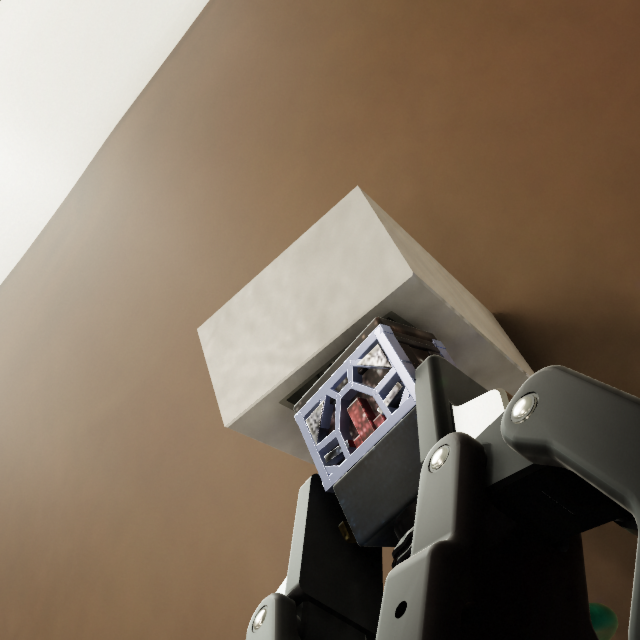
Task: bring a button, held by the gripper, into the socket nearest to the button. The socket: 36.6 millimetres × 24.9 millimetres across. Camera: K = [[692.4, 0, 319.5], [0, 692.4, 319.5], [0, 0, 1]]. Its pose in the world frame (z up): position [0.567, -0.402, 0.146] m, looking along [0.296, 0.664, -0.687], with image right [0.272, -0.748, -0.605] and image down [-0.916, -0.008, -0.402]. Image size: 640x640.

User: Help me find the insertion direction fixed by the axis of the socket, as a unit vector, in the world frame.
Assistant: [0.73, 0.68, 0.00]
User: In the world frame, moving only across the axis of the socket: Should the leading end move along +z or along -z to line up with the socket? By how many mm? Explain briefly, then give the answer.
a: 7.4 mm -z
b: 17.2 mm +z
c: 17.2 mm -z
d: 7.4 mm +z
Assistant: Move right ≈ -0.2 mm, along [0.64, -0.68, -0.35]
Move to the far side ≈ 7.9 mm, along [-0.24, 0.26, -0.94]
z: -0.2 × -0.35 + 7.9 × -0.94 = -7.4 mm
=> a
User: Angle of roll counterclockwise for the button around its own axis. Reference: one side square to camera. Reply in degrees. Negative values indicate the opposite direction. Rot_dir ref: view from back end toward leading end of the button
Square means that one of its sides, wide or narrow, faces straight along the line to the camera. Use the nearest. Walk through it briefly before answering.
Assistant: Across its leading end, its midline runs from [320, 413] to [406, 322]
Square to the camera, that would run from [302, 403] to [421, 335]
So it's rolled about 29° counterclockwise
=> 29
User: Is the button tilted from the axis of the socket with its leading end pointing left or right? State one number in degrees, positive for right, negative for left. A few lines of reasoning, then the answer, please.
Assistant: Leading end at [361, 369]
20 mm back along its center line: [396, 431]
If it were straight, that would be at [391, 430]
The difference has a component of 4.5 px right
At about 4.21 px/mm, that's 4.5 / 4.21 = 1.1 mm
Its back end leans asin(1.1 / 20) = 3° that way, so its leading end points left
=> -3
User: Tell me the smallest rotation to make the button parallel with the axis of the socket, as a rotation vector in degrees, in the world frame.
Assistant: [-3, 4, -1]
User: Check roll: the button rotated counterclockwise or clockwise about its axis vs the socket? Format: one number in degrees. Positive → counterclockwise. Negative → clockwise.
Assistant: 11
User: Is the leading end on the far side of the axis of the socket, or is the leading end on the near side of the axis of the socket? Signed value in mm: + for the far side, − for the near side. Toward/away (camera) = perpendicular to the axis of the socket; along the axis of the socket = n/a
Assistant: -7.9
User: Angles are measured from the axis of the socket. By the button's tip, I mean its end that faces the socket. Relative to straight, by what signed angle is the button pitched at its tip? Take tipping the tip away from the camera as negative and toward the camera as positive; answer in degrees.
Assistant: +4°
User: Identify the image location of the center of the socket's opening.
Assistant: [363, 375]
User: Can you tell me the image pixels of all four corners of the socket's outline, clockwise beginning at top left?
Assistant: [284, 400], [390, 314], [439, 351], [340, 428]
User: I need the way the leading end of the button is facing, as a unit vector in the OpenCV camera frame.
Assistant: [-0.38, -0.69, 0.61]
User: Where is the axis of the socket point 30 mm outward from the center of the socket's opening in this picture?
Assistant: [408, 466]
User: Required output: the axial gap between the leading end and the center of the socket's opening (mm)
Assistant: 3.9 mm
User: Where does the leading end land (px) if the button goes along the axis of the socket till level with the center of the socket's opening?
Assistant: [356, 358]
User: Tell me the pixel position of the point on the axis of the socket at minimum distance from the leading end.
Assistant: [368, 386]
